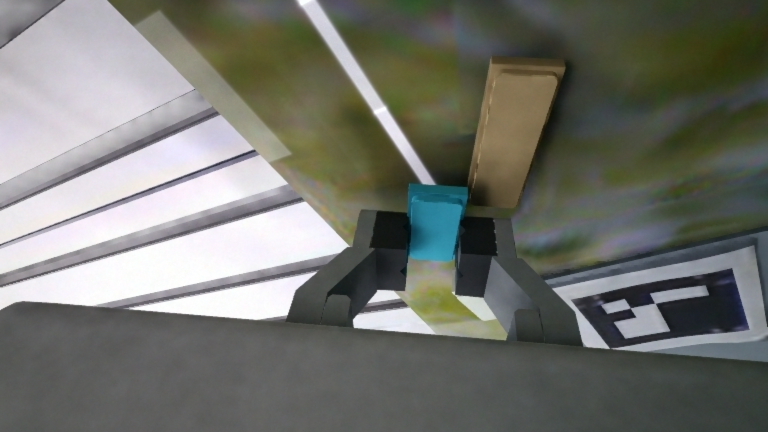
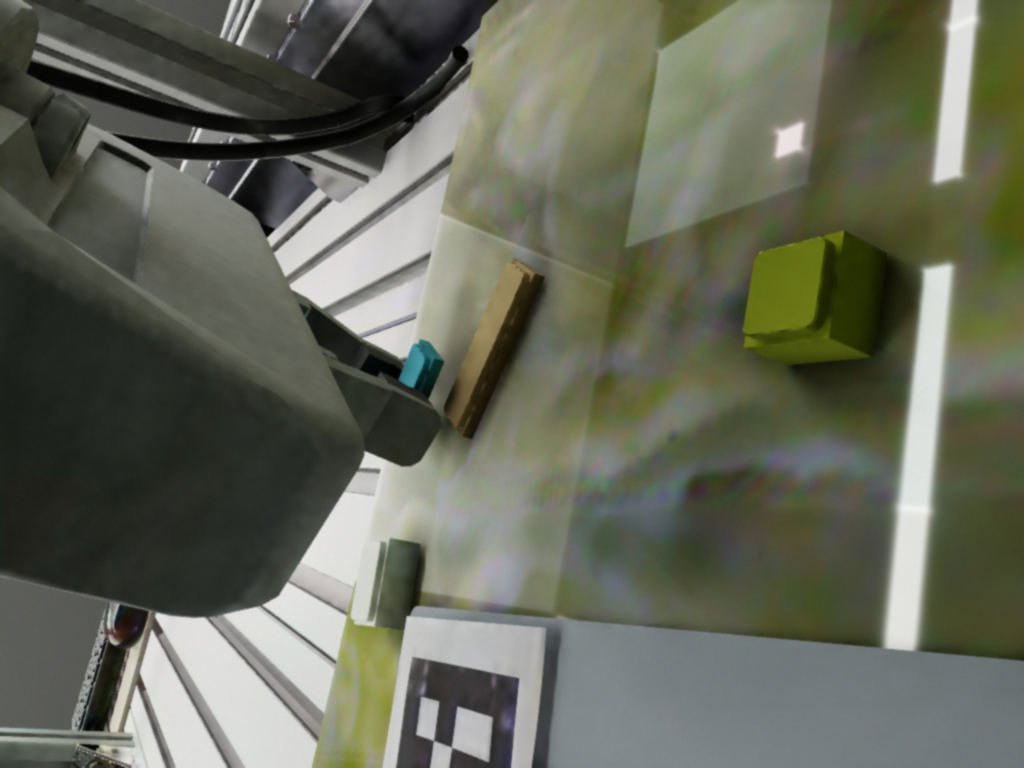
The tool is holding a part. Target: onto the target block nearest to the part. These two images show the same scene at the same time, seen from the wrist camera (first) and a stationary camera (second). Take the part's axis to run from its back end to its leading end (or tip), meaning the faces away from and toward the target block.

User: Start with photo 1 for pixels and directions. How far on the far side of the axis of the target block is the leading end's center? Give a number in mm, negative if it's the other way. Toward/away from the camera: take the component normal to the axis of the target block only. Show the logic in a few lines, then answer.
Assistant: Photo 1: leading end at [434, 220], target block at [507, 151]
Photo 2: leading end at [416, 400], target block at [481, 344]
Let g be the gap along the axis, d the offset away from photo 1's camera, and s the offset to the right in photo 1
s ≈ -19.6 mm
In photo 1 it looks 17.9 mm out along the axis: 0.7 g + 0.71 d + 0.08 s = 17.9
In photo 2 it looks 21.2 mm across the axis (down is positive): 0.99 d + 0.11 s = 21.2
Solving: g = 3.9 mm, d = 23.6 mm
Final answer: 23.6
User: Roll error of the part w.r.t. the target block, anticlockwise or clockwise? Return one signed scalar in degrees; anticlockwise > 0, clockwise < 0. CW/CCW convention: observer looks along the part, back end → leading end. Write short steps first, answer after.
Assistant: Across its leading end, its midline runs from [407, 218] to [461, 222]
Matched to the target block, that would run from [407, 218] to [461, 221]
So it's rolled about 0°
Final answer: 0
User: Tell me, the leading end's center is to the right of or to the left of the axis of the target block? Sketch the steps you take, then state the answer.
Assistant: Leading end at [434, 220], target block at [507, 151]
Gap along the axis ≈ 4.1 mm
Pushed straight on, it lands at [435, 209]
Its miss has a component of 71.6 px to the left
Scale that way ≈ 3.66 px/mm
Offset = 71.6 / 3.66 = 19.6 mm
Final answer: Left
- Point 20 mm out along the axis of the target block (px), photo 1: [511, 213]
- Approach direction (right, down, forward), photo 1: [0.12, -0.79, 0.60]
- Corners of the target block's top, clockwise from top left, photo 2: [506, 259], [525, 272], [456, 430], [441, 409]
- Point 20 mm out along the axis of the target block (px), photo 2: [414, 322]
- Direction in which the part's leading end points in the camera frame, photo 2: [0.85, 0.25, 0.47]
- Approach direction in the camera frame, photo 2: [0.85, 0.26, 0.46]
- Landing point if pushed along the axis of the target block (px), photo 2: [429, 403]
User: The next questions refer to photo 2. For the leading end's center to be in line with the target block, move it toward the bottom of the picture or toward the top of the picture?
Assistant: Up
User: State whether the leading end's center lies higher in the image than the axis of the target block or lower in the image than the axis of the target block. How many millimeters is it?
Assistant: 20.1 mm lower
